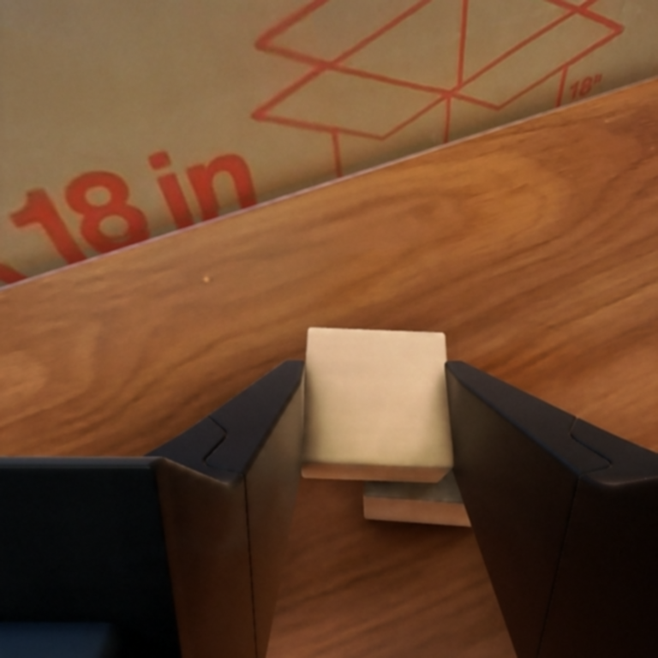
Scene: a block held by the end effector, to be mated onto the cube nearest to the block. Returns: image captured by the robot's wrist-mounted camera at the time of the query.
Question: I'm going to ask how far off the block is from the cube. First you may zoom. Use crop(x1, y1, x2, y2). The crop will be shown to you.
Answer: crop(100, 248, 510, 658)
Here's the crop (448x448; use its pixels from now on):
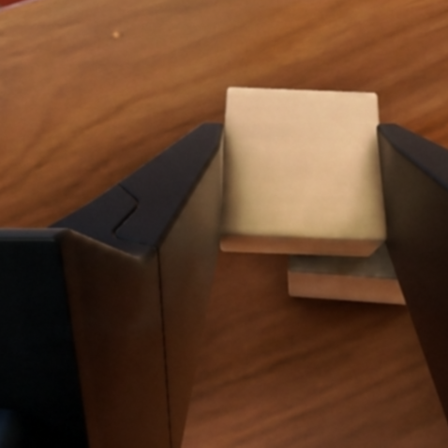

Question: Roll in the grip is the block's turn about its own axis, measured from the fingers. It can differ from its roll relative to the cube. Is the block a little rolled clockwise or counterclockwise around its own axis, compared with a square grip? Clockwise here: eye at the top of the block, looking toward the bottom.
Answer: clockwise

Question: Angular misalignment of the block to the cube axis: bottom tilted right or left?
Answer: left

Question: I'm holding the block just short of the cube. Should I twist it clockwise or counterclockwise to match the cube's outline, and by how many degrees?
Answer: Clockwise, 3 degrees.
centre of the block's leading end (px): [295, 184]
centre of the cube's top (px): [362, 203]
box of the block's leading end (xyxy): [220, 118, 370, 258]
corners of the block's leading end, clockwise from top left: [228, 118], [362, 123], [370, 258], [220, 252]
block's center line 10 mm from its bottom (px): [299, 168]
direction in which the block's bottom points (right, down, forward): [-0.01, 0.45, 0.89]
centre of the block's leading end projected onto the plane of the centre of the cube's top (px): [295, 186]
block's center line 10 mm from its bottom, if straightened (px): [296, 166]
